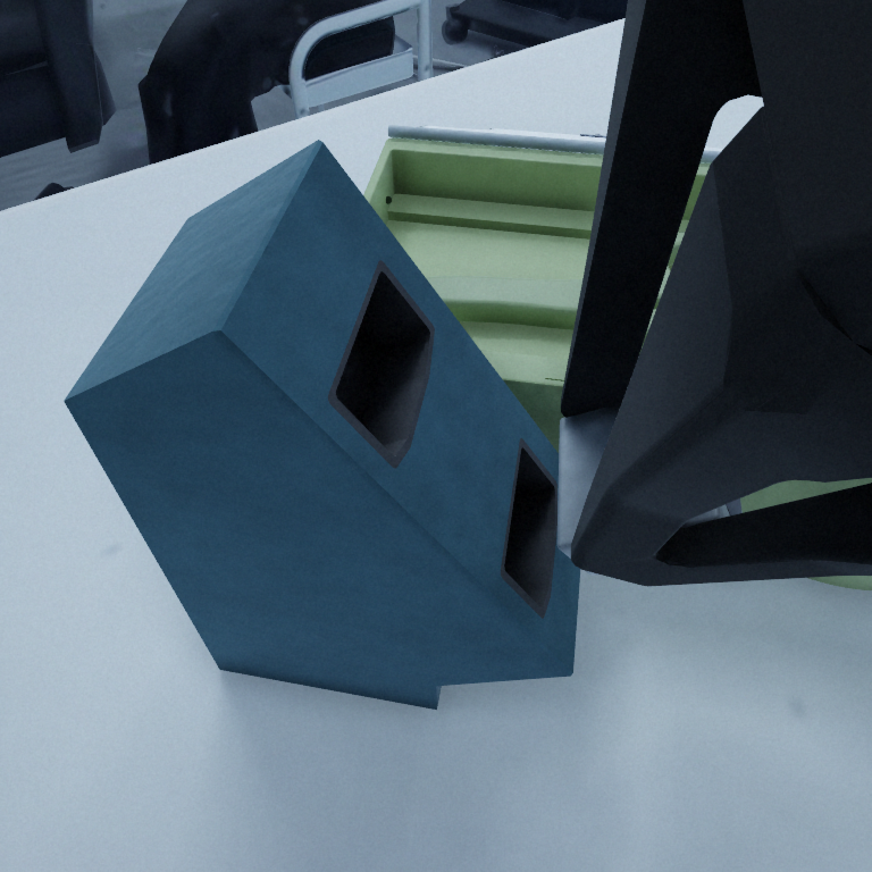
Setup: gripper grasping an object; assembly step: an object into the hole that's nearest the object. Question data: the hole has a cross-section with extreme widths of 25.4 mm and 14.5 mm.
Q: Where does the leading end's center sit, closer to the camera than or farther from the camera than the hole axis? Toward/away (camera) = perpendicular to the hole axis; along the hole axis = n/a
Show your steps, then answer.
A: Leading end at (574, 496), hole at (533, 527)
Gap along the axis ≈ 8.0 mm
Pushed straight in, it lands at (532, 505)
Its miss has a component of 3.8 px farther from the camera
Scale that way ≈ 2.52 px/mm
Offset = 3.8 / 2.52 = 1.5 mm
Final answer: Farther
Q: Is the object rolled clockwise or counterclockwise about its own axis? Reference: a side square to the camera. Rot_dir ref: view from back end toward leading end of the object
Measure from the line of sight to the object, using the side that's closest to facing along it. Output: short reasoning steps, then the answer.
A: Across its leading end, its midline runs from (573, 563) to (574, 435)
Square to the camera, that would run from (590, 568) to (558, 426)
So it's rolled about 31° clockwise
Final answer: Clockwise
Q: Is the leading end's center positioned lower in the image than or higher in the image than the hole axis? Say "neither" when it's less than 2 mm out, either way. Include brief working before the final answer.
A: Leading end at (574, 496), hole at (533, 527)
Gap along the axis ≈ 8.0 mm
Pushed straight in, it lands at (532, 505)
Its miss has a component of 21.7 px up in the image
Scale that way ≈ 5.79 px/mm
Offset = 21.7 / 5.79 = 3.7 mm
Final answer: Higher
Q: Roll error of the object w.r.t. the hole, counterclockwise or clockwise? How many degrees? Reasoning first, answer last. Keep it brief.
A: Across its leading end, its midline runs from (573, 563) to (574, 435)
Matched to the hole, that would run from (568, 558) to (579, 441)
So it's rolled about 9° counterclockwise
Final answer: Counterclockwise, 9°
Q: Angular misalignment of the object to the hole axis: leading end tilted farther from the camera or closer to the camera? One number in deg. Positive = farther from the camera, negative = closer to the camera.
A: 0
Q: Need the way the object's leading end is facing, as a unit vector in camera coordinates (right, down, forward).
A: [-0.81, 0.23, 0.53]
